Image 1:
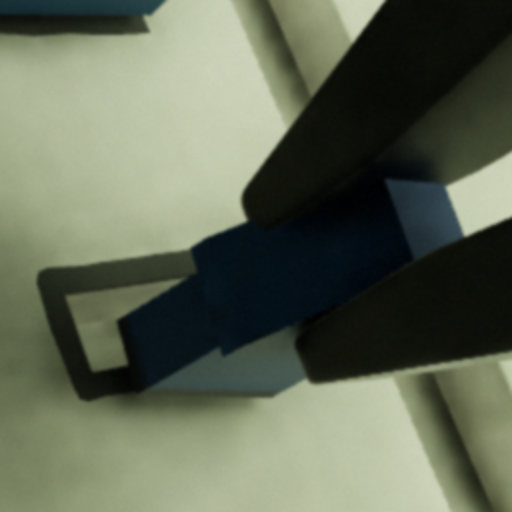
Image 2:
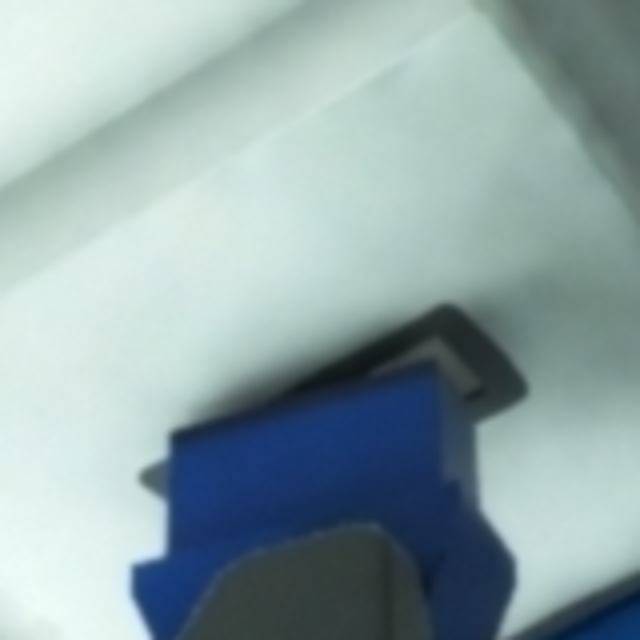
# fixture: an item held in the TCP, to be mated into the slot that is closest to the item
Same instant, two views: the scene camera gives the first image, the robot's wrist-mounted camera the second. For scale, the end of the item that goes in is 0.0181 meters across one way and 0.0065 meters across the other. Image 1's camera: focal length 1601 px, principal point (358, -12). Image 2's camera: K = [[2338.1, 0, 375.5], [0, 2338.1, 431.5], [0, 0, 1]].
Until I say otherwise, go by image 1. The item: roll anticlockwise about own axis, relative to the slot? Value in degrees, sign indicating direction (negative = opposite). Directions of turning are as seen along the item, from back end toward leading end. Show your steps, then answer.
Across its leading end, its midline runs from (187, 325) to (207, 396)
Matched to the slot, that would run from (184, 325) to (209, 396)
So it's rolled about 6° clockwise
Answer: -6

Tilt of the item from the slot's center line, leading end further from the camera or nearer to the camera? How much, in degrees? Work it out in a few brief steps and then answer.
If it were straight, the item would be seen about 44° from end-on
It's seen about 55° from end-on
Its back end leans 55 - 44 = 11° further from the camera, so its leading end points nearer to the camera
Answer: nearer, 11°

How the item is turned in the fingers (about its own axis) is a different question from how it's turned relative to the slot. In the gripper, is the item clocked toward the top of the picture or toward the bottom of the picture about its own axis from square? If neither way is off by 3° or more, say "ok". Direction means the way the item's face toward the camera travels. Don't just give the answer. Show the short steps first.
Across its leading end, its midline runs from (187, 325) to (207, 396)
Square in the fingers, that would run from (184, 325) to (209, 396)
So it's rolled about 5° toward the top of the picture
Answer: up

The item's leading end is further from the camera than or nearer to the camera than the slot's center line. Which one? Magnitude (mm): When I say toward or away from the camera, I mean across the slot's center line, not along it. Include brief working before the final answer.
Image 1: leading end at (197, 360), slot at (164, 317)
Image 2: leading end at (321, 422), slot at (338, 433)
Let g be the gap along the axis, d the offset away from image 1's camera, and s the offset downward in image 1
s ≈ 4.7 mm
In image 1 it looks 0.1 mm out along the axis: 0.69 g + 0.72 d - 0.02 s = 0.1
In image 2 it looks -0.9 mm across the axis (right is positive): -0.76 d - 0.64 s = -0.9
Solving: g = 3.2 mm, d = -2.8 mm
Answer: nearer, 2.8 mm

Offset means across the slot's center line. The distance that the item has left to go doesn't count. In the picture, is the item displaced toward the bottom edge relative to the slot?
Yes
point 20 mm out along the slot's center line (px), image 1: (300, 212)
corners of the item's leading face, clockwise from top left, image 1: (116, 320), (250, 330), (271, 398), (136, 394)
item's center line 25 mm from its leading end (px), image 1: (424, 230)
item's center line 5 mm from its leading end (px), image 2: (322, 488)
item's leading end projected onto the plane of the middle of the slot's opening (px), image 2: (310, 384)
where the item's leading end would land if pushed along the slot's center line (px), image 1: (176, 376)

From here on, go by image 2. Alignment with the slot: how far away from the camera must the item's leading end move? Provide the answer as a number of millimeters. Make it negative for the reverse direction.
5.5

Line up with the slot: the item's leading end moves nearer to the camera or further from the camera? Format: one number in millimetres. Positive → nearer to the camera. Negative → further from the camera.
-5.5
